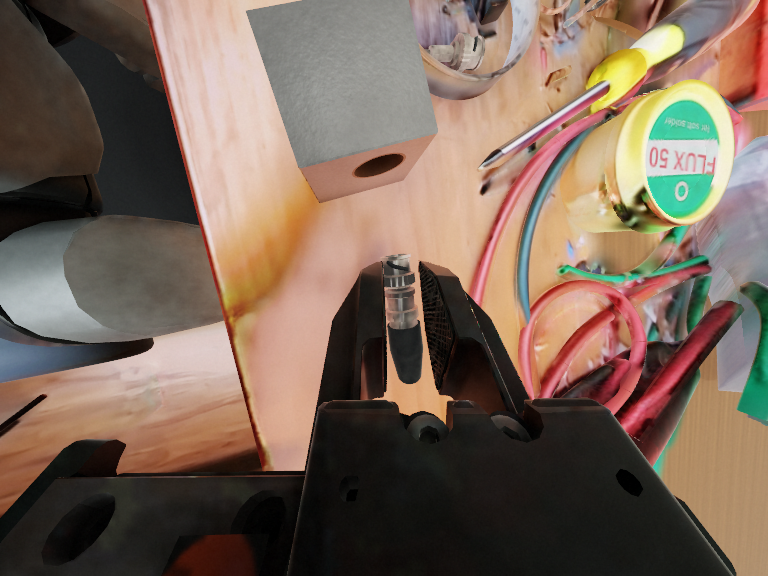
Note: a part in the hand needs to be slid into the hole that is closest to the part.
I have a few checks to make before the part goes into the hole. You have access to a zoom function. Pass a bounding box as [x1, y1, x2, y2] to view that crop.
[220, 100, 530, 410]
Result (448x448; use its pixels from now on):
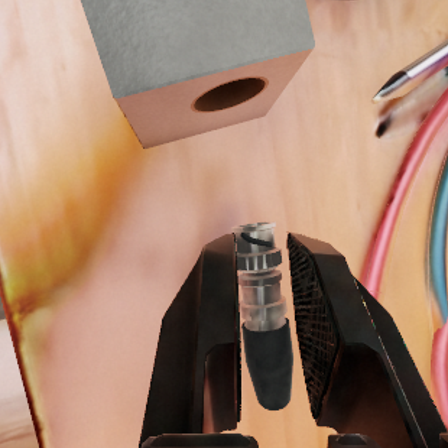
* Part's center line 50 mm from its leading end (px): (271, 377)
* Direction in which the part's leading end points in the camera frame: [-0.13, -0.97, -0.20]
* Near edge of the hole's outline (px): (226, 83)
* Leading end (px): (253, 224)
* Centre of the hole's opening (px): (229, 96)
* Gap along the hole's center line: 35.1 mm
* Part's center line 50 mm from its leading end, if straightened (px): (295, 374)
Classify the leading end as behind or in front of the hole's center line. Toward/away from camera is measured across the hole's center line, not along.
Behind
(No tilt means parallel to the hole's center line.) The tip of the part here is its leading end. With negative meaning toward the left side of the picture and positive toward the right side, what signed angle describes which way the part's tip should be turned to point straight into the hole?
-9°
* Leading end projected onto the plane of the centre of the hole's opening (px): (218, 103)
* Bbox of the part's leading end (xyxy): [231, 221, 275, 228]
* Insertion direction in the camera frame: [-0.28, -0.94, -0.18]
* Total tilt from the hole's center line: 9°
